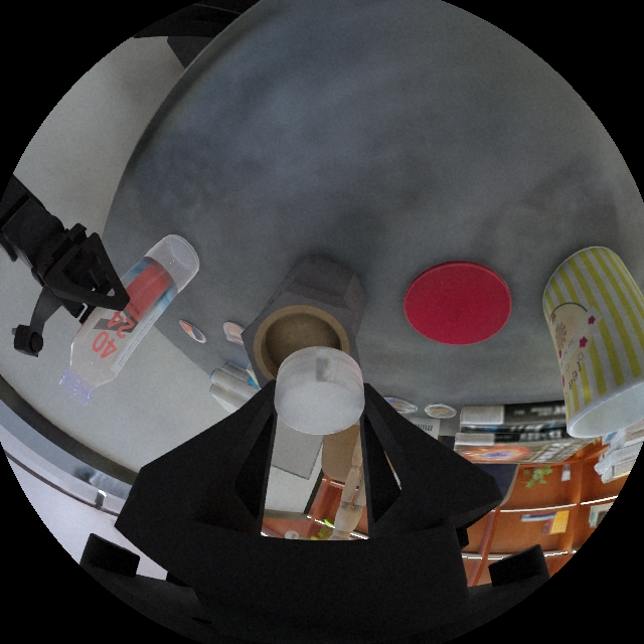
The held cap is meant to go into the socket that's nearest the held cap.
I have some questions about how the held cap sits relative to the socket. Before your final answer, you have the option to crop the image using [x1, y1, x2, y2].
[220, 280, 410, 470]
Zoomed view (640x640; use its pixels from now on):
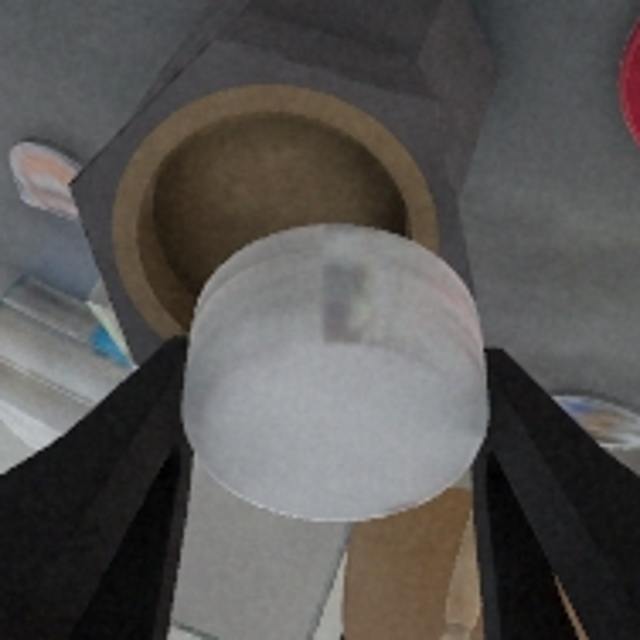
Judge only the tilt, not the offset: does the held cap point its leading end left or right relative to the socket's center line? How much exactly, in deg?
1° left
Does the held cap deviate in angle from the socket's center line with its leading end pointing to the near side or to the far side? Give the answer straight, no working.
near side
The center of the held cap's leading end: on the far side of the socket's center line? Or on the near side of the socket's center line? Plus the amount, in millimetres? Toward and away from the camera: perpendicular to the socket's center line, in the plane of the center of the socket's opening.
5.7 mm to the far side
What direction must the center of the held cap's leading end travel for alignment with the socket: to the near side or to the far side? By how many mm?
5.7 mm to the near side
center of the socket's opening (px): [272, 246]
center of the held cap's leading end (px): [336, 337]
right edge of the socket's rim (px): [411, 260]
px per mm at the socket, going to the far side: 5.5
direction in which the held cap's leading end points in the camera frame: [0.00, -0.45, 0.89]
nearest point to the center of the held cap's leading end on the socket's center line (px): [262, 296]
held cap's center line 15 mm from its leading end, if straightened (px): [335, 394]
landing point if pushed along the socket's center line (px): [337, 284]
